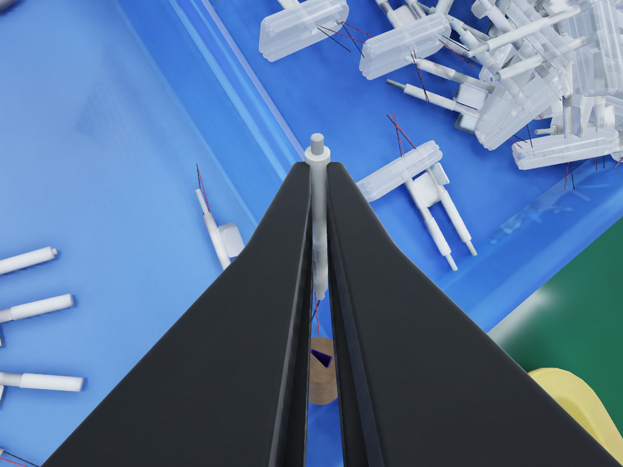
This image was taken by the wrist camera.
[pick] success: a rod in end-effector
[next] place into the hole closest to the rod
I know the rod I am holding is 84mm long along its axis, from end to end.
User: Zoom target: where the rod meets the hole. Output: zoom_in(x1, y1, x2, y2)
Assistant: zoom_in(260, 280, 360, 380)
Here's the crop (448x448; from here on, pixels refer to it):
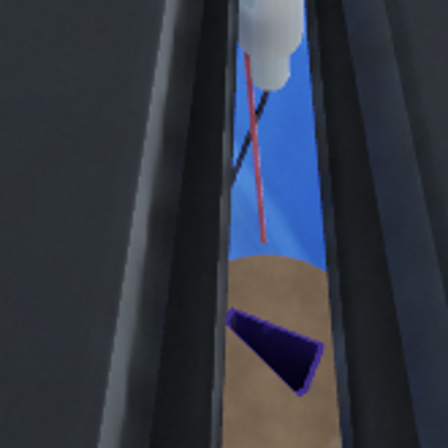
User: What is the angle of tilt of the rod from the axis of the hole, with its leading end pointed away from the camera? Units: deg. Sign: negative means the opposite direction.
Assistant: 1
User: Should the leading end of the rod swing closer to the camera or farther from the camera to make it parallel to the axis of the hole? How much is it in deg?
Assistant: 1° closer
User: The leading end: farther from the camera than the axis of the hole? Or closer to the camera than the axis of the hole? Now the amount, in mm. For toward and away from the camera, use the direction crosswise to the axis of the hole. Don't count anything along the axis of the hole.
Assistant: 8.3 mm farther
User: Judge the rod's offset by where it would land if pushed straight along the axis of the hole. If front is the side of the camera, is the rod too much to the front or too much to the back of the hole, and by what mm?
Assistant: Too much to the back, 8.3 mm.
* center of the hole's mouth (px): (266, 352)
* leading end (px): (239, 233)
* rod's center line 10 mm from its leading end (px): (236, 169)
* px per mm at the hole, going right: 13.5
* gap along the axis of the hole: 2.8 mm
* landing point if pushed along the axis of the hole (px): (240, 250)
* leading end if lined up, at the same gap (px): (265, 335)
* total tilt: 1°
